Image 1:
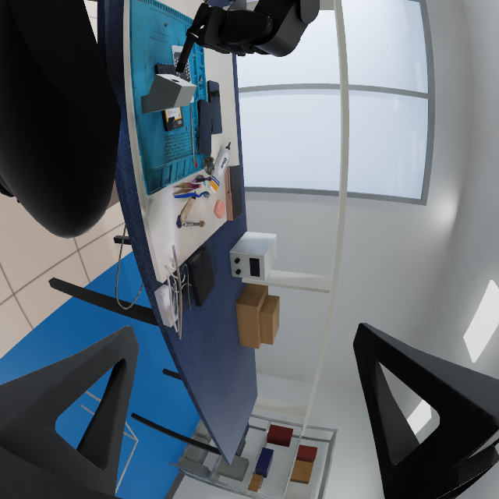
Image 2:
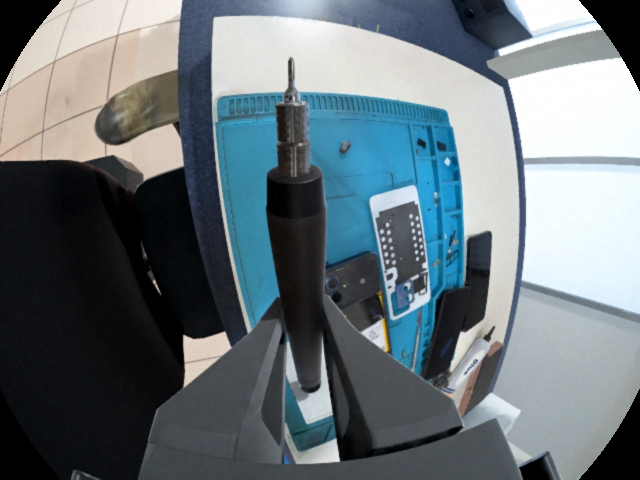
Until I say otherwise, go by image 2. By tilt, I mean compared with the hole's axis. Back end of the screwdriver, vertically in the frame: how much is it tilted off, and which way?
7°, up
